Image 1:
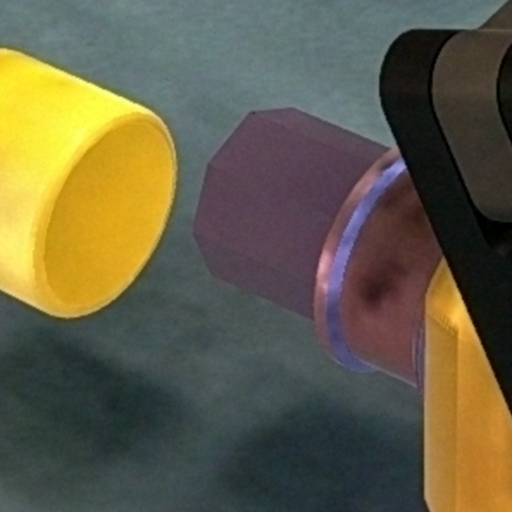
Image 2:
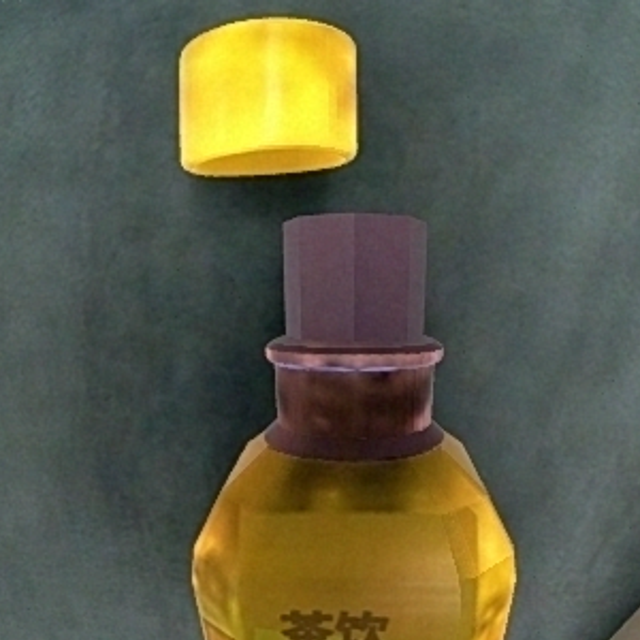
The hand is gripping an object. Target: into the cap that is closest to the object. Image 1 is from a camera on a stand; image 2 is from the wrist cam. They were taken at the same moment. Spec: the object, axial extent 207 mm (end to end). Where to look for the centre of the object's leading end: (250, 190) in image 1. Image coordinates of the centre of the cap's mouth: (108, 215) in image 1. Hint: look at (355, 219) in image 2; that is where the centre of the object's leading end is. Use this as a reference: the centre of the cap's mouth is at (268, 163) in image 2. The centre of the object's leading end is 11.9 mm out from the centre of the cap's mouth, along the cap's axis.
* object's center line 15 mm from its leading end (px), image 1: (340, 230)
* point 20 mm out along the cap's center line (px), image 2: (271, 265)
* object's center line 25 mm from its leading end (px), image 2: (354, 350)
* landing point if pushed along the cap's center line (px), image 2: (355, 157)
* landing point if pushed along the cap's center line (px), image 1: (180, 158)

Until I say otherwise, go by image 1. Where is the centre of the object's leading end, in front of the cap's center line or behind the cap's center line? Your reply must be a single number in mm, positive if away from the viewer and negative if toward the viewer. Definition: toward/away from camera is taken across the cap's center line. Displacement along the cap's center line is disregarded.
9.8

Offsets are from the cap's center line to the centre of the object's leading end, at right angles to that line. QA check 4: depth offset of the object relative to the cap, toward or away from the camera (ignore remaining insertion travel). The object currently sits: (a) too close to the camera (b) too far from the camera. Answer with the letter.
b

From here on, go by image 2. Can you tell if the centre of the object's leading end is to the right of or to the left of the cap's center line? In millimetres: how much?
14.4 mm right

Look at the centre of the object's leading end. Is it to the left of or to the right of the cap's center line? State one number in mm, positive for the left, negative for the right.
-14.4
